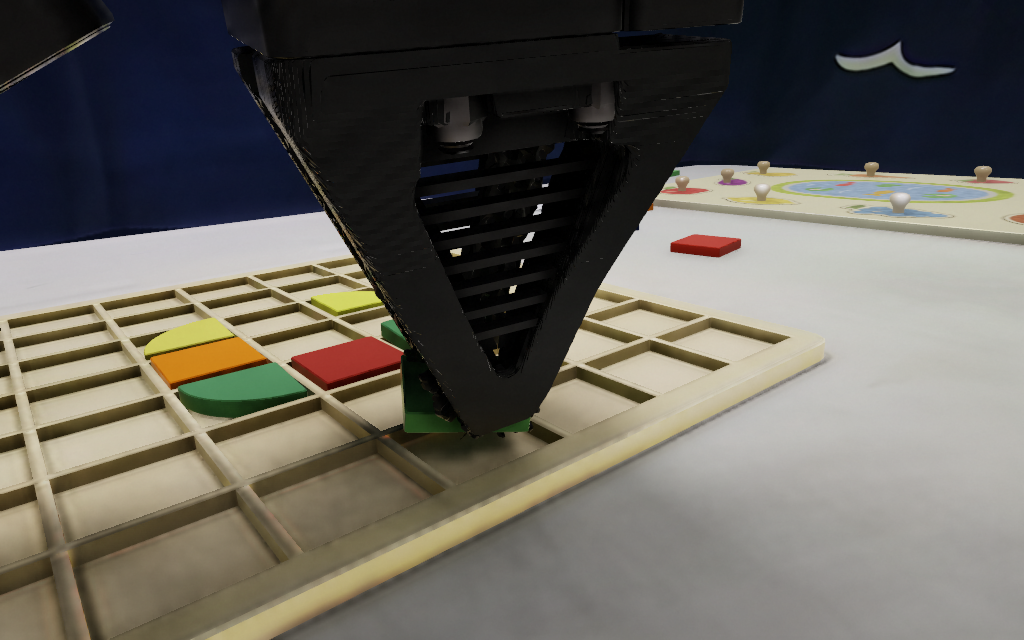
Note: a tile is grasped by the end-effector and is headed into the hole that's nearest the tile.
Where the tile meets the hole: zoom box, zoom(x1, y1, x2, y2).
zoom(340, 260, 650, 570)
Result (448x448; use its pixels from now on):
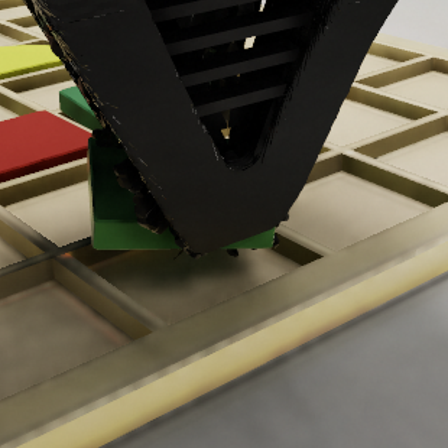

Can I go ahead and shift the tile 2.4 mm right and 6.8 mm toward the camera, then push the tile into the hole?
Not yet. Swing the tile's rear end 8° left and 6° away from the camera, pivoting on its bottom. Turn it 28° counterclockwise, as seen from its rear end. Then make that move, and slide it straight in.
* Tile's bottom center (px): (174, 202)
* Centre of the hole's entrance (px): (193, 254)
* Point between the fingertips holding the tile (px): (198, 196)
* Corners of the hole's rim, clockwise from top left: (66, 252), (213, 199), (325, 256), (168, 327)
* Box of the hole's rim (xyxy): [66, 199, 325, 327]
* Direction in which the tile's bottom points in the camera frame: [-0.11, 0.91, 0.39]
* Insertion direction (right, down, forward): [0.04, 0.95, 0.31]
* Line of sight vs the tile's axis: 59°
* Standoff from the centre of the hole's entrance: 5.6 mm
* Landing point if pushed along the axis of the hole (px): (176, 235)
